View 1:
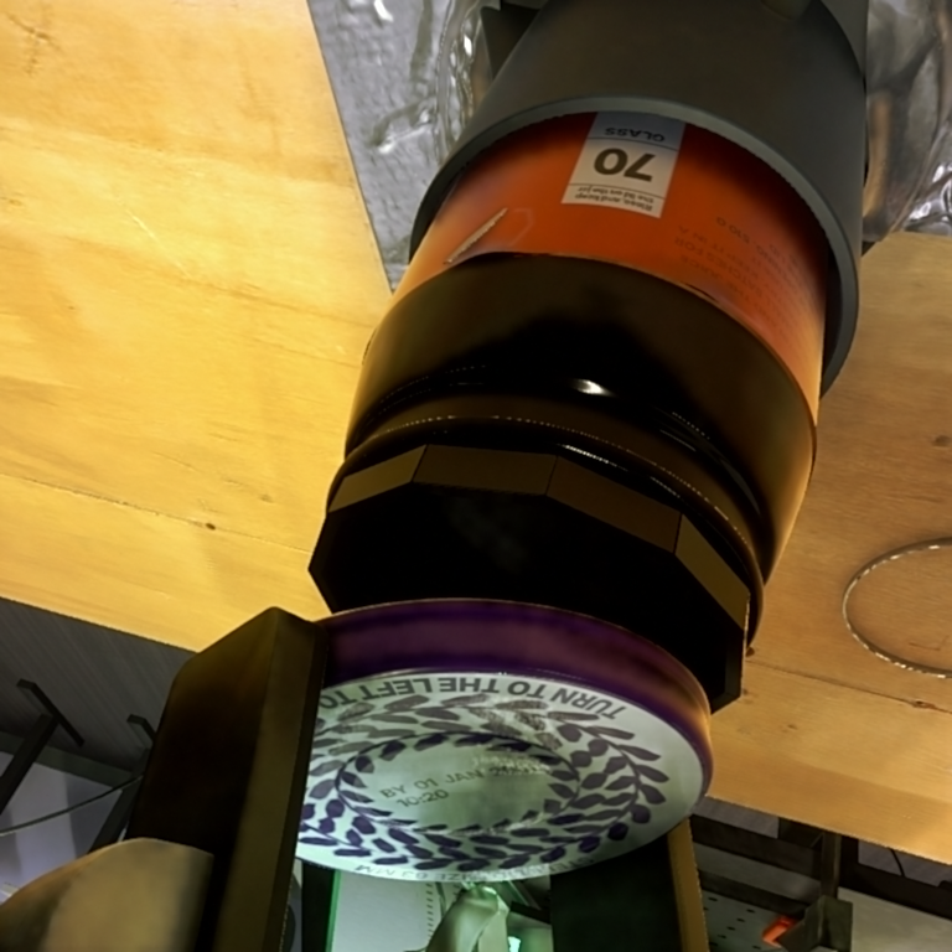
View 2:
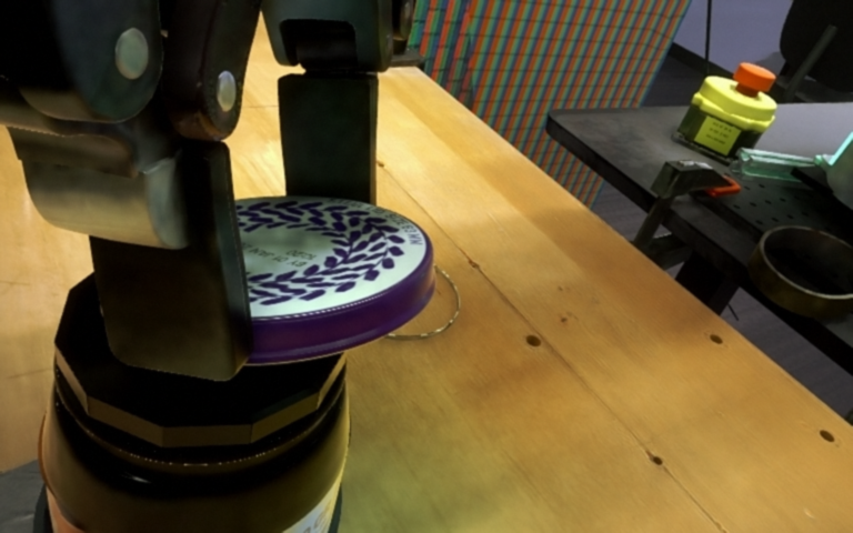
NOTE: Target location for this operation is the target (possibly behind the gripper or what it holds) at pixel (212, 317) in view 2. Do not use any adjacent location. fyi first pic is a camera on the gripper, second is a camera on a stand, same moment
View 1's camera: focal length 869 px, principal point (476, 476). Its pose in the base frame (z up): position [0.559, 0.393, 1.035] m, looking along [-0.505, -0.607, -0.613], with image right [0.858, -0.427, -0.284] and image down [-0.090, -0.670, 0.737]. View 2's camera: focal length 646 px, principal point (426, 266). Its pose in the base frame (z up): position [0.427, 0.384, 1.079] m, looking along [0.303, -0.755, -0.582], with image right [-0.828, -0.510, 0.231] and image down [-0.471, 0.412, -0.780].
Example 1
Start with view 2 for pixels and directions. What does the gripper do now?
Tilt the held lid's back end 9° right and 15° to the near side, pivoting on its leading end. Shift the held lid 12.5 mm left. Then push it straight on.
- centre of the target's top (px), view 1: (516, 631)
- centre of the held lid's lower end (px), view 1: (458, 738)
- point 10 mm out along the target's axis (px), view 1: (496, 699)
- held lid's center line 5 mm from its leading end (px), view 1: (458, 774)
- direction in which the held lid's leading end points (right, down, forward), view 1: [-0.01, -0.73, 0.68]
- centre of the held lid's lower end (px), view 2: (277, 279)
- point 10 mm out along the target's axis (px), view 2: (214, 281)
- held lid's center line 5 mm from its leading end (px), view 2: (275, 258)
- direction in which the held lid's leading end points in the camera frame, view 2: [-0.02, 0.91, 0.40]
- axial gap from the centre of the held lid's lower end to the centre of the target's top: 11.7 mm
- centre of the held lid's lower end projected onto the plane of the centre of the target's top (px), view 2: (272, 320)
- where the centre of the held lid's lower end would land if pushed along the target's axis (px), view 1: (482, 664)
